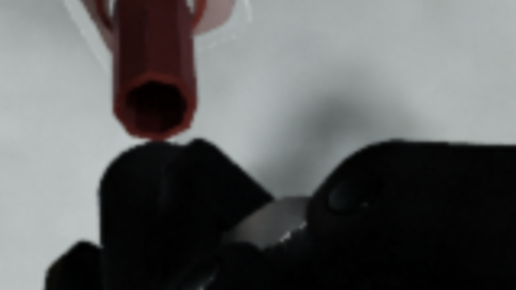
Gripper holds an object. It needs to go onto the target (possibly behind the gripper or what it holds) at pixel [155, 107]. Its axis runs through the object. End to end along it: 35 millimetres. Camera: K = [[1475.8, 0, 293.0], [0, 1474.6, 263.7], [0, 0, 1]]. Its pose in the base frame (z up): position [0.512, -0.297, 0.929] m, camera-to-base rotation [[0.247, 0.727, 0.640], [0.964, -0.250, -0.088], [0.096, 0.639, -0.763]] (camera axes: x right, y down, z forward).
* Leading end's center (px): (158, 193)
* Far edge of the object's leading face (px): (160, 244)
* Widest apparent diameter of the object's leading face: 120 px
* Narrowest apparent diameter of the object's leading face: 104 px
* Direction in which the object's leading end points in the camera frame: [-0.14, -0.52, 0.84]
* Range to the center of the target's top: 22.1 cm

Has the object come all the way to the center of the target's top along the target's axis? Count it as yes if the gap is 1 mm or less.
No
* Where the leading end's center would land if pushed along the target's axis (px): (155, 122)

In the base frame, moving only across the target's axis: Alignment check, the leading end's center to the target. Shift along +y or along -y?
+y

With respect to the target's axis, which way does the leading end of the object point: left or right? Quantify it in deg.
Left, 2°

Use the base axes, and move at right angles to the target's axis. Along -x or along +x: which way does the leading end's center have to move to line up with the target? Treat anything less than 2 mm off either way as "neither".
-x

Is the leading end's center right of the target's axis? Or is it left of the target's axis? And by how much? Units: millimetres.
0 mm

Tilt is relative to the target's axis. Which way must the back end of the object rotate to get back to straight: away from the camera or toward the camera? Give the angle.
Away from the camera, 8°

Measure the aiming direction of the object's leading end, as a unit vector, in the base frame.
[0.13, -0.08, -0.99]

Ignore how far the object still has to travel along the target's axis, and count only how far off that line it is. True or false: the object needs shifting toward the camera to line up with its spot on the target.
True

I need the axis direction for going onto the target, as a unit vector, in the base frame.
[0.00, 0.00, -1.00]
